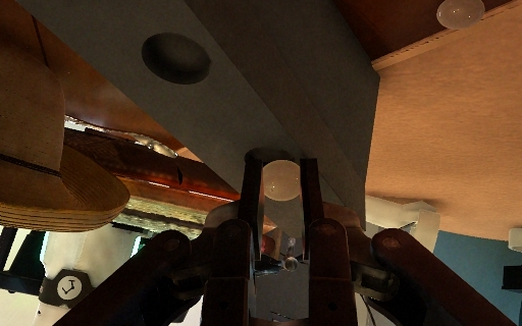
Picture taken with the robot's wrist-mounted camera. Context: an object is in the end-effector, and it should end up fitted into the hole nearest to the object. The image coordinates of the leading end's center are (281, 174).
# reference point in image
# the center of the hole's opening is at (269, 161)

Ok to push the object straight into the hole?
Not yet. Tilt the object's tail end 2° to the left and 23° away from the viewer, pivoting on its leading end. Move the object 5.8 mm to the left and 1.2 mm toward the viewer. Then guide it straight in.
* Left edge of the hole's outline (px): (243, 158)
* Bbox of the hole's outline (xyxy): [244, 147, 295, 174]
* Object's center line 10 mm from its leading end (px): (281, 189)
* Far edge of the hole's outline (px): (268, 174)
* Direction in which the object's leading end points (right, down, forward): [0.06, -0.59, 0.81]
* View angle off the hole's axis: 58°
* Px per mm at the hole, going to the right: 2.3
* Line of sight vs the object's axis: 38°
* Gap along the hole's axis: 5.3 mm
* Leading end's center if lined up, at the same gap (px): (268, 171)
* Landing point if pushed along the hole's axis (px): (283, 164)
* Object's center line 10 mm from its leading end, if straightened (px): (279, 195)
